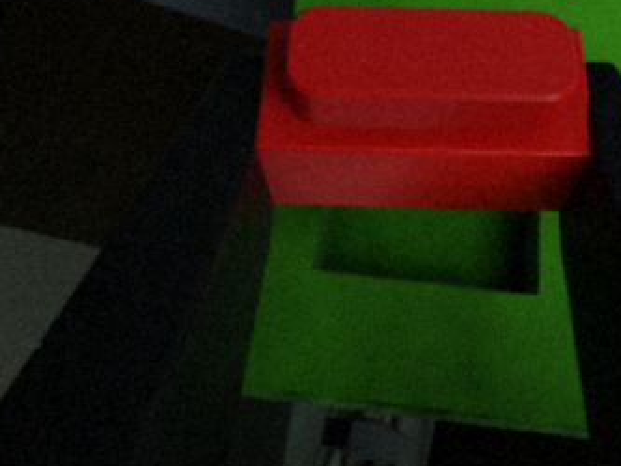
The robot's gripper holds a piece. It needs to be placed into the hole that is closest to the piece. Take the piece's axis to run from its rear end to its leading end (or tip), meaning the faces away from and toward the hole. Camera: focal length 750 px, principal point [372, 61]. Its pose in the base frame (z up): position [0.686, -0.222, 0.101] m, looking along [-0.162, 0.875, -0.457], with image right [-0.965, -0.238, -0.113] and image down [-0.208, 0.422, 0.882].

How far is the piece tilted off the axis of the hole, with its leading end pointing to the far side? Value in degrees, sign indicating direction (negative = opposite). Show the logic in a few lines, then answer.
Leading end at [415, 148]
20 mm back along its center line: [425, 60]
If it were straight, that would be at [424, 71]
The difference has a component of 11.4 px to the far side
At about 9.51 px/mm, that's 11.4 / 9.51 = 1.2 mm
Its rear end leans asin(1.2 / 20) = 3° that way, so its leading end points to the near side
Final answer: -3
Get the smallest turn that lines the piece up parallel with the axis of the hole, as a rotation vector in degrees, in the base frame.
[-3, -1, 0]
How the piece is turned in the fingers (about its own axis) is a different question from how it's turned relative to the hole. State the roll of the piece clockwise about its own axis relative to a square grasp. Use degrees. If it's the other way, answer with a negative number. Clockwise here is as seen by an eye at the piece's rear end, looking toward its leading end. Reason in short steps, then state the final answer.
Across its leading end, its midline runs from [275, 144] to [555, 152]
Square in the fingers, that would run from [275, 143] to [555, 154]
So it's rolled about 1° counterclockwise
Final answer: -1
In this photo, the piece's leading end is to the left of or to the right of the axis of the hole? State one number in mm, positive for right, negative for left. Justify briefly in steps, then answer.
Leading end at [415, 148], hole at [428, 229]
Gap along the axis ≈ 33.6 mm
Pushed straight in, it lands at [406, 225]
Its miss has a component of 23.0 px left
Scale that way ≈ 6.43 px/mm
Offset = 23.0 / 6.43 = 3.6 mm
Final answer: -3.6
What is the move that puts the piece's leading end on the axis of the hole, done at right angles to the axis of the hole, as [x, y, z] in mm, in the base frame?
[-3.5, -0.9, 0.2]
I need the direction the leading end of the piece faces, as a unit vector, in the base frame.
[-0.24, 0.97, 0.06]
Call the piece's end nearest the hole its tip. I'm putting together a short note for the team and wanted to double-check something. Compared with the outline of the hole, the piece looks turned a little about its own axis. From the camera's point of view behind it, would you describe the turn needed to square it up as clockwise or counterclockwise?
Clockwise
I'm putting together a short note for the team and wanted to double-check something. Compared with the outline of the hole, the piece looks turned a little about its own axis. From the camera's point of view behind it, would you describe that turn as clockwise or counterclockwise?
Counterclockwise
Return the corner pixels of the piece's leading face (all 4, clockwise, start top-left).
[281, 89], [549, 96], [561, 213], [269, 205]
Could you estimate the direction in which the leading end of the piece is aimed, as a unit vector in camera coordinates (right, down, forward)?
[0.00, 0.51, 0.86]
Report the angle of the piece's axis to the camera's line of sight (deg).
24°
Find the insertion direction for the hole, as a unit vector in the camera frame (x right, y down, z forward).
[0.01, 0.46, 0.89]
